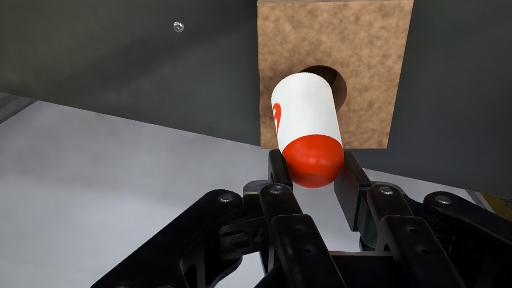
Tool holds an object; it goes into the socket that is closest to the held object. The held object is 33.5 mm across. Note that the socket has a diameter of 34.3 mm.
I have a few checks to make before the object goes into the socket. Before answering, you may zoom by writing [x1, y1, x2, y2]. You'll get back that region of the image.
[190, 0, 400, 210]
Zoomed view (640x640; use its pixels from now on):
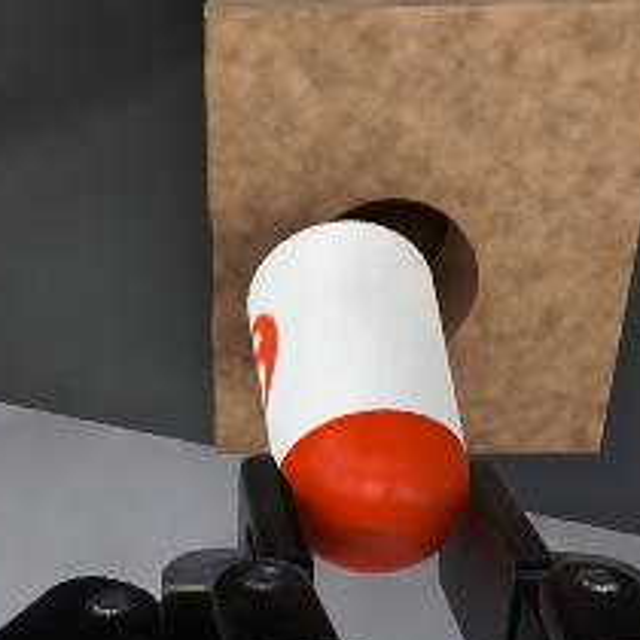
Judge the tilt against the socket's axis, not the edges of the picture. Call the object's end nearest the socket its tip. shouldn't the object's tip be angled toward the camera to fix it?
no
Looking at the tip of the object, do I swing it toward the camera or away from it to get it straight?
Away
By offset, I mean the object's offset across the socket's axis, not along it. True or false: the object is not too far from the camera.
True
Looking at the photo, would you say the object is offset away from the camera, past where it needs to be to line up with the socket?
No
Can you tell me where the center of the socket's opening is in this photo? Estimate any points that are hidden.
[387, 286]
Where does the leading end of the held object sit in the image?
[338, 291]
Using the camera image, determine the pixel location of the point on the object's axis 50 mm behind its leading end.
[374, 495]
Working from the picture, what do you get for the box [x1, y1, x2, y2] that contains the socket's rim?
[297, 198, 478, 366]
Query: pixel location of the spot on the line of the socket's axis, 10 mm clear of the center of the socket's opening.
[393, 307]
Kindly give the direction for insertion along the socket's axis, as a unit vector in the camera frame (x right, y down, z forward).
[0.04, -0.51, 0.86]
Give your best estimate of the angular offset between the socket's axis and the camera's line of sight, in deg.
23°
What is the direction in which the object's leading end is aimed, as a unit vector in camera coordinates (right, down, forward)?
[-0.02, -0.71, 0.70]
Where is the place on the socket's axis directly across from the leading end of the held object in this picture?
[393, 305]
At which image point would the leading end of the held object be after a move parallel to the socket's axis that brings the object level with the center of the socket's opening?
[334, 272]
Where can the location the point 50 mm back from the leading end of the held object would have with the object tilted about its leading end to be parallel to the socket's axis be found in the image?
[362, 426]
